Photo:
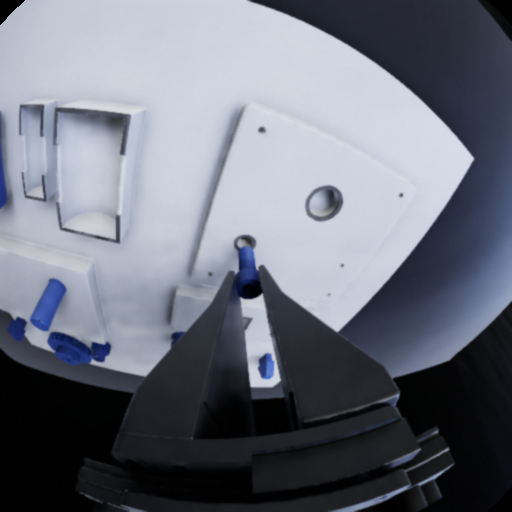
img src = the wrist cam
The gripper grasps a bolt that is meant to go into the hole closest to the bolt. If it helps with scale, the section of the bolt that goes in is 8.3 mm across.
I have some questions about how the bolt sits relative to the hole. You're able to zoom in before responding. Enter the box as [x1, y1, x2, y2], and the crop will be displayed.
[200, 210, 300, 310]
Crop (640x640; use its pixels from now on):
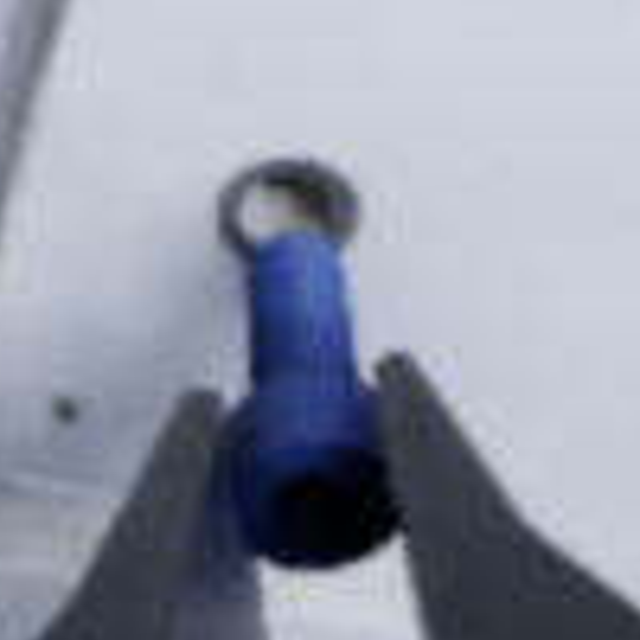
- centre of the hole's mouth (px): (288, 216)
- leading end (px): (294, 272)
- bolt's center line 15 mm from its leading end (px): (305, 388)
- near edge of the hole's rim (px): (284, 176)
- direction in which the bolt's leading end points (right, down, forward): [-0.09, -0.60, 0.80]
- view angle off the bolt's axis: 36°
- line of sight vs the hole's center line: 38°
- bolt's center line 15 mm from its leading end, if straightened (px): (308, 398)
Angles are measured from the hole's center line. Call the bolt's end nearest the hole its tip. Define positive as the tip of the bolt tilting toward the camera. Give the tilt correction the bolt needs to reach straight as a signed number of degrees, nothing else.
4
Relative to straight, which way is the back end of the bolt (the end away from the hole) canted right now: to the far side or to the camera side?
Camera side
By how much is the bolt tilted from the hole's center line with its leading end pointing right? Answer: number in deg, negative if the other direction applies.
1
